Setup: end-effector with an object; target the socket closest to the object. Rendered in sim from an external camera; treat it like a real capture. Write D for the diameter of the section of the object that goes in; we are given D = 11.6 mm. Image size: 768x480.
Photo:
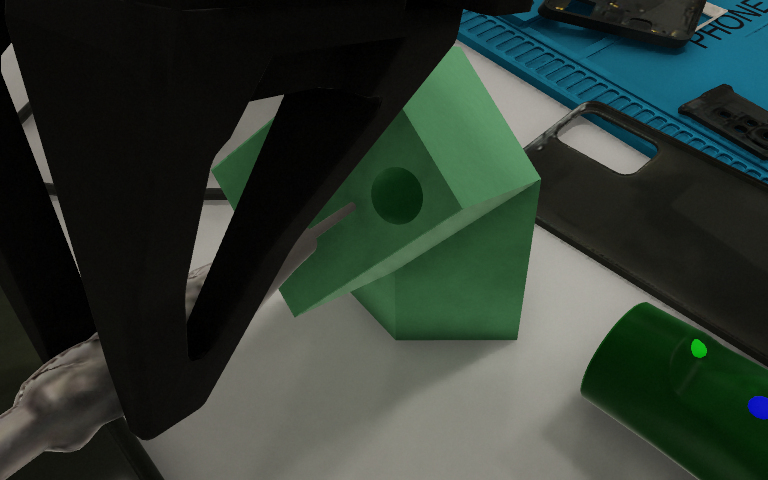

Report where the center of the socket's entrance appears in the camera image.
(396, 195)
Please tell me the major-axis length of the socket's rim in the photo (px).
58 px
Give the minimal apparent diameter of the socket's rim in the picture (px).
51 px
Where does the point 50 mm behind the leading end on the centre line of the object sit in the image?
(197, 313)
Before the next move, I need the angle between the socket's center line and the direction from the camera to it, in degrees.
28 deg
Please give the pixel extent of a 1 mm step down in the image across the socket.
4.6
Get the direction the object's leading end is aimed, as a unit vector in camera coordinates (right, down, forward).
[0.53, -0.41, 0.74]
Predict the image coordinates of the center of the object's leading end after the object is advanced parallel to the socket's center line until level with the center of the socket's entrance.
(354, 205)
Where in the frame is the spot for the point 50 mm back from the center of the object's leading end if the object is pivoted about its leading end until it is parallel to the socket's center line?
(206, 248)
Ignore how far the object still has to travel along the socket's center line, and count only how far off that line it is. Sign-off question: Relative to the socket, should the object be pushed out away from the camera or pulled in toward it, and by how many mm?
In toward the camera, 10.9 mm
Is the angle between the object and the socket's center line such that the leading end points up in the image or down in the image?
Up
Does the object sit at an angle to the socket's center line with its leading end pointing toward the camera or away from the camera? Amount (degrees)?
Toward, 9 deg
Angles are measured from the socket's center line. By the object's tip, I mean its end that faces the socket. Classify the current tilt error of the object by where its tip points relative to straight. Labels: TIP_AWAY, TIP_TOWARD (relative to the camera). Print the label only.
TIP_TOWARD
